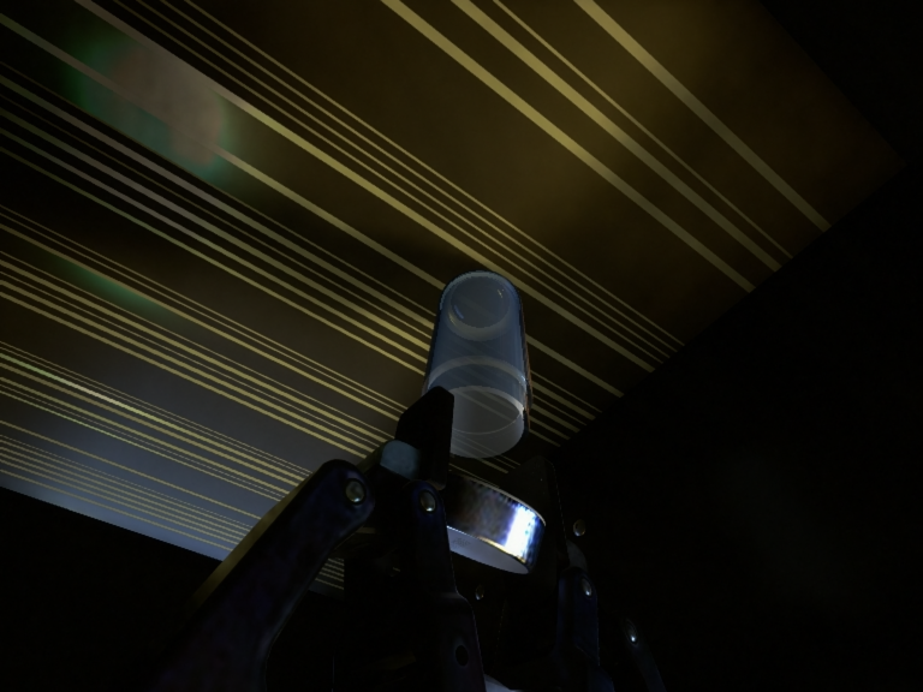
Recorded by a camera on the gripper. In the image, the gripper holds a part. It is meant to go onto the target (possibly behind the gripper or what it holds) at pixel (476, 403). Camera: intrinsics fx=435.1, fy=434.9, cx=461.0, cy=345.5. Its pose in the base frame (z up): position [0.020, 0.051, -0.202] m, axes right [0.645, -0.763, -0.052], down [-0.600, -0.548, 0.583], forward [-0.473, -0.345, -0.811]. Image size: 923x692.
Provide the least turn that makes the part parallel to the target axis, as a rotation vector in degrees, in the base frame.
[1, 28, 0]
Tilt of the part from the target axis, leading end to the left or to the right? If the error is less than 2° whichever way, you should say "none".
Right
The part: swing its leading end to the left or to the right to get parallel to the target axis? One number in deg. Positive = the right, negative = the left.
-18
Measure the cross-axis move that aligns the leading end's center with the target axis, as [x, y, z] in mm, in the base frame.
[-0.3, 0.4, 0.0]
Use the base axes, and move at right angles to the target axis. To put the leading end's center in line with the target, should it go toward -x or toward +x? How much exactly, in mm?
0.3 mm -x
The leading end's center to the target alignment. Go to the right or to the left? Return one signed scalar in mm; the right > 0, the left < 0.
-0.5
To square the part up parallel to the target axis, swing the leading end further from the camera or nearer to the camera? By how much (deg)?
21° further
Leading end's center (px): (474, 499)
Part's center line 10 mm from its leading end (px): (463, 531)
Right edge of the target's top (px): (531, 406)
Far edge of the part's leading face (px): (481, 517)
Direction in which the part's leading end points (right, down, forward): [0.36, -0.79, 0.50]
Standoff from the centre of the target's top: 42.2 mm
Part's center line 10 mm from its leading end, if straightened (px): (473, 529)
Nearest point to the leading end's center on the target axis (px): (473, 498)
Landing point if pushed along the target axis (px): (477, 403)
